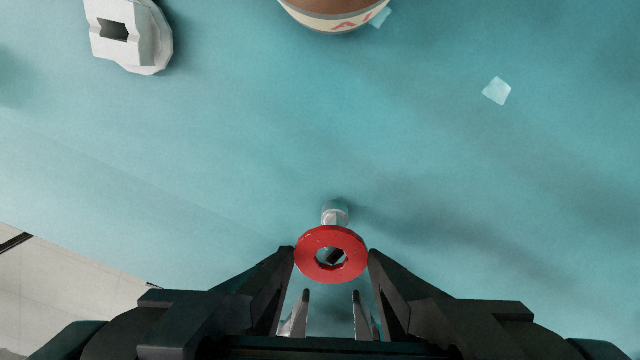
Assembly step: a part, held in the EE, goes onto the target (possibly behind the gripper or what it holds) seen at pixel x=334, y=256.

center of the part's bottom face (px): x=330, y=252
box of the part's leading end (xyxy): [295, 224, 367, 277]
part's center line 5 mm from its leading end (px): x=330, y=259
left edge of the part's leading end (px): x=294, y=251
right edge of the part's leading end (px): x=367, y=254
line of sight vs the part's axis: 45 degrees
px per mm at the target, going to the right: 1.6
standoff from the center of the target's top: 0.49 cm
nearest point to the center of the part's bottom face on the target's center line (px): x=334, y=262
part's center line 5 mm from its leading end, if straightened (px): x=330, y=258
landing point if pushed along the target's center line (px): x=330, y=247
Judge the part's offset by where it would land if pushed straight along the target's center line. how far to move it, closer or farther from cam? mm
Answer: farther, 7.2 mm
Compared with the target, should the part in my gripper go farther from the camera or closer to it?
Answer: It should go farther from the camera.
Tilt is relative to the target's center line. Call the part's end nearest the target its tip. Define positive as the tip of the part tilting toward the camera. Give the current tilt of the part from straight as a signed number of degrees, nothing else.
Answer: 4
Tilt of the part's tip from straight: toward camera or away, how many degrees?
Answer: Toward, 4°
